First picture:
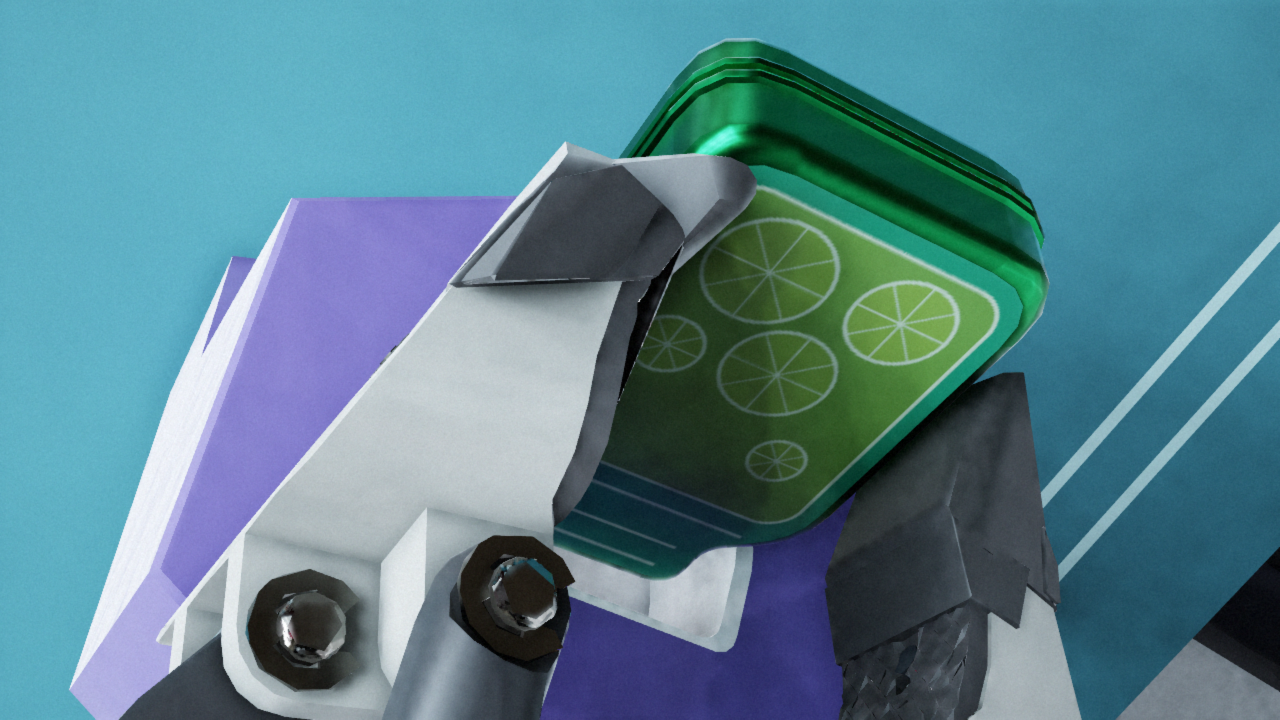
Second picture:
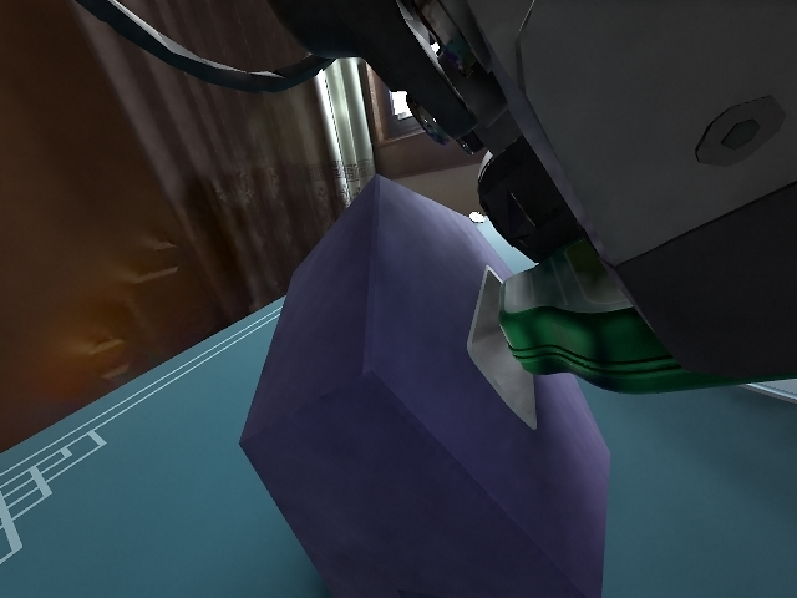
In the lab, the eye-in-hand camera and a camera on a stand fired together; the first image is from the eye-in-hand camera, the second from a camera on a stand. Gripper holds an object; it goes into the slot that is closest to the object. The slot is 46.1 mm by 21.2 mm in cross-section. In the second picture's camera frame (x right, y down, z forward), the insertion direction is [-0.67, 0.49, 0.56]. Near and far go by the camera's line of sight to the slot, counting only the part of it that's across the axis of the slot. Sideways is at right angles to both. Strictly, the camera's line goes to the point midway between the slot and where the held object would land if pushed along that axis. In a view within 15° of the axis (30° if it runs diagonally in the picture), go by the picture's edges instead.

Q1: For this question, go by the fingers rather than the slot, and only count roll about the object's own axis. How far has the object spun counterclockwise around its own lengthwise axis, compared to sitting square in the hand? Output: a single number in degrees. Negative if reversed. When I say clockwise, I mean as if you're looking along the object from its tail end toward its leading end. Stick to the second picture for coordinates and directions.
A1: +1
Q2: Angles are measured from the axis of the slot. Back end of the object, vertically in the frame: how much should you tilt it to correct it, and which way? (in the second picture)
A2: 11°, up
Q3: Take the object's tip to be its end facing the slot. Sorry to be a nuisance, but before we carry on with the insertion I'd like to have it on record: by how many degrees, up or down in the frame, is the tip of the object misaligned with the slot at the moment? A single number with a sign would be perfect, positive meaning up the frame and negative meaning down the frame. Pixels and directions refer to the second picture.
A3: +11°
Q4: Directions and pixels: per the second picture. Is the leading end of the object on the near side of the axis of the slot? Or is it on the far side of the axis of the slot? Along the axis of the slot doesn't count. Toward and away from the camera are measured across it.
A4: near side
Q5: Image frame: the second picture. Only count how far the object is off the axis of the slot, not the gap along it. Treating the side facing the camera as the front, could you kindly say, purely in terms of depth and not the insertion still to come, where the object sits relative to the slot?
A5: In front of it
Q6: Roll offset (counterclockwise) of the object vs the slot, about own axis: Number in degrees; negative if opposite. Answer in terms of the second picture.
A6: +2
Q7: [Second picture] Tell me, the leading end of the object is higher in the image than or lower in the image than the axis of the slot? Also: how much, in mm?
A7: higher, 0.2 mm
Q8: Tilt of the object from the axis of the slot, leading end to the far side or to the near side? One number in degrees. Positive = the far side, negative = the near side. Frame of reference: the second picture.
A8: -6
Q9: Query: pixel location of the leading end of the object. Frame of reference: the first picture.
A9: (583, 510)
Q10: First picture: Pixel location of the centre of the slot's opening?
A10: (576, 506)
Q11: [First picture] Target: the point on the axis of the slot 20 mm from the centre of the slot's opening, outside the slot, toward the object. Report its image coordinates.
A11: (655, 441)
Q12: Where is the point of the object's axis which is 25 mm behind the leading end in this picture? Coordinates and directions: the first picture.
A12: (690, 390)
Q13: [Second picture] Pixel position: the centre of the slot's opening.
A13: (505, 327)
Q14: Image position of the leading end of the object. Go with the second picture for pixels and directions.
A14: (507, 326)
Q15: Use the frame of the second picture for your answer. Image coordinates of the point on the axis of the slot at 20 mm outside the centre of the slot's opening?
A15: (583, 289)
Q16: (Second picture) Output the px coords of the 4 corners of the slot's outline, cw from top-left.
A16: (488, 266), (526, 313), (533, 425), (469, 351)
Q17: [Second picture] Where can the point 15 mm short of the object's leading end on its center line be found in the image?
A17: (570, 309)
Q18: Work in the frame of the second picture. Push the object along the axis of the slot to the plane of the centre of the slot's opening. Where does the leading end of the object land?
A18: (504, 327)
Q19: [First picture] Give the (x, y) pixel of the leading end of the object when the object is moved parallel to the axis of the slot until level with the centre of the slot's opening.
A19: (581, 512)
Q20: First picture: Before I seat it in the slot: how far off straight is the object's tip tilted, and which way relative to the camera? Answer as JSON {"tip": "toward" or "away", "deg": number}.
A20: {"tip": "toward", "deg": 10}
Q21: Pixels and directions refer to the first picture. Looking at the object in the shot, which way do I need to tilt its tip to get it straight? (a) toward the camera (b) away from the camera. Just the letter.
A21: b
